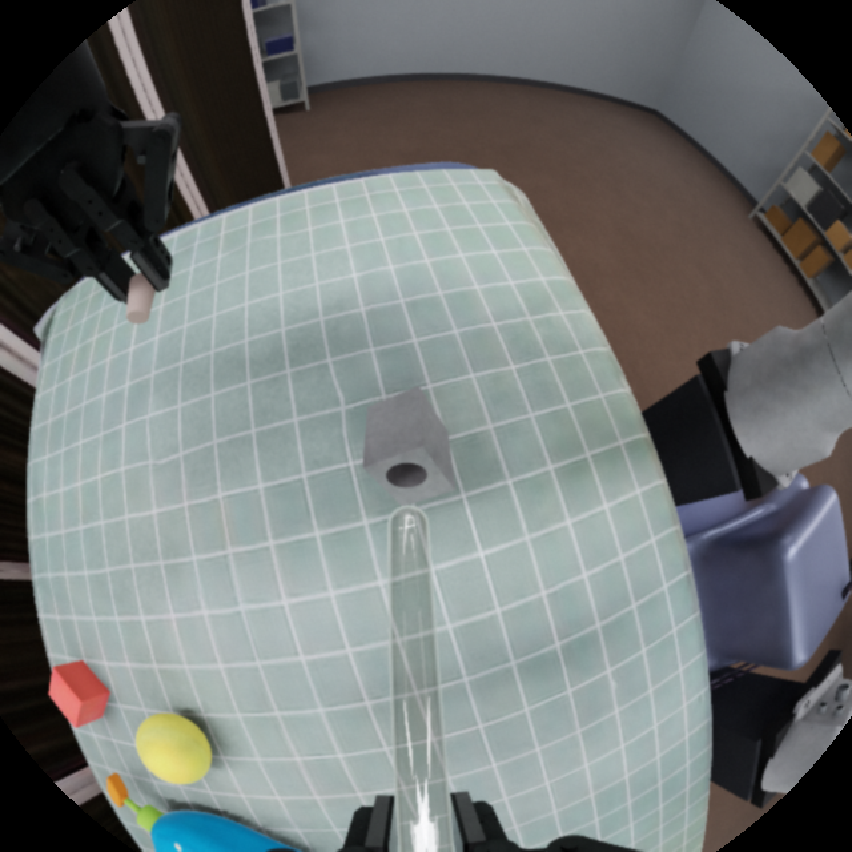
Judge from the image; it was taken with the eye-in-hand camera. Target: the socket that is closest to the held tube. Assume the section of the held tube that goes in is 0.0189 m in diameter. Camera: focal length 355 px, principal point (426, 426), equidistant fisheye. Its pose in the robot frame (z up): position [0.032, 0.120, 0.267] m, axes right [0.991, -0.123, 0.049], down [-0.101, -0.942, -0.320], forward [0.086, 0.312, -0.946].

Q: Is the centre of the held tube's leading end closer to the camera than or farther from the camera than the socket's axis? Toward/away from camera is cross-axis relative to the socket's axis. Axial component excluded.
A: Closer

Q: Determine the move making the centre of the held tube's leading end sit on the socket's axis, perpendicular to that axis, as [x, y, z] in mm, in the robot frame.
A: [0.0, -1.0, -1.9]

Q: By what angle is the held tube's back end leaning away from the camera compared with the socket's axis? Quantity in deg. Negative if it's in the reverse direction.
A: 0

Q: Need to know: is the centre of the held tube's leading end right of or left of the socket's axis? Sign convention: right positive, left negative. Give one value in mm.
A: 0
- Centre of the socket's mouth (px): (406, 475)
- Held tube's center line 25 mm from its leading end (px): (409, 556)
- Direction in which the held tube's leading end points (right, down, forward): [-0.06, -0.71, 0.71]
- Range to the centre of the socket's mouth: 18.4 cm
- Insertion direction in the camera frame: [-0.06, -0.71, 0.70]
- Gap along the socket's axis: 21 mm
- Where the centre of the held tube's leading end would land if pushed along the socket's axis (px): (406, 473)
